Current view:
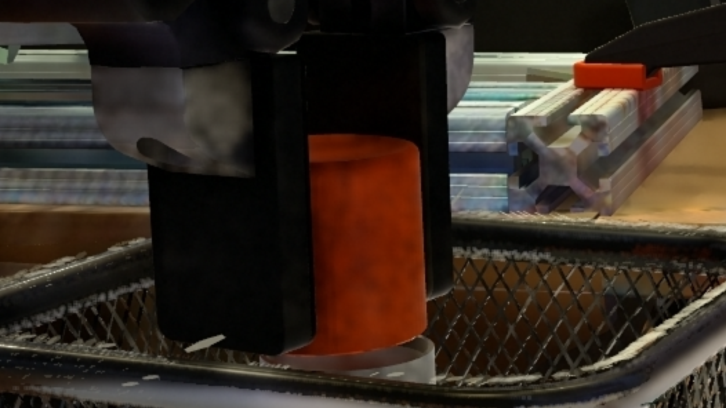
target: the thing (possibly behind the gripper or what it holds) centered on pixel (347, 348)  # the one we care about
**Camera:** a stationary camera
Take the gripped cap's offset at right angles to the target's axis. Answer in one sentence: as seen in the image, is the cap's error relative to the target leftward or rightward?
Its error is leftward.
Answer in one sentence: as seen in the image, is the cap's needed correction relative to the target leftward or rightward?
Its needed correction is rightward.
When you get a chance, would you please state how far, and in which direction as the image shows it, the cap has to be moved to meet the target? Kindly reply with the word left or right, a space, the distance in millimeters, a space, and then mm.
right 2.7 mm
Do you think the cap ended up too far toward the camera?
Yes
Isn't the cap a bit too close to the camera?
Yes
